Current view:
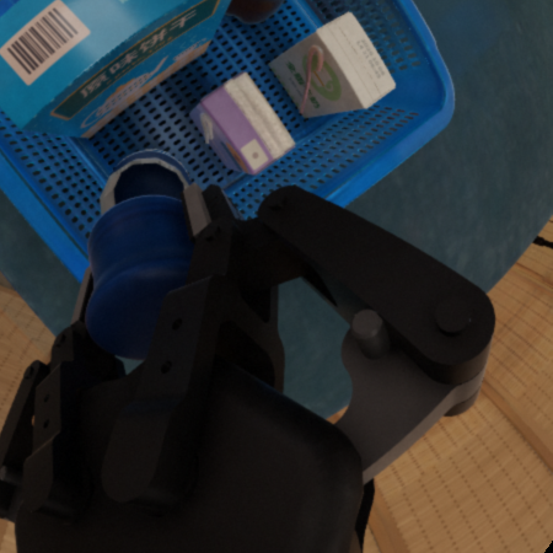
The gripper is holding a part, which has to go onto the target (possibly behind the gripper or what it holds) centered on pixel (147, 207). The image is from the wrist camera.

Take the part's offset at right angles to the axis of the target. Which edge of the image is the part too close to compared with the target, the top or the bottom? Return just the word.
bottom

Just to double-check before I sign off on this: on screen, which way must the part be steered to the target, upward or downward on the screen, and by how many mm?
Upward, 13 mm

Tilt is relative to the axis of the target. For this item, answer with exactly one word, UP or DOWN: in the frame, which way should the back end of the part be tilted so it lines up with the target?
UP

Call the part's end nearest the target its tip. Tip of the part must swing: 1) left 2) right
2
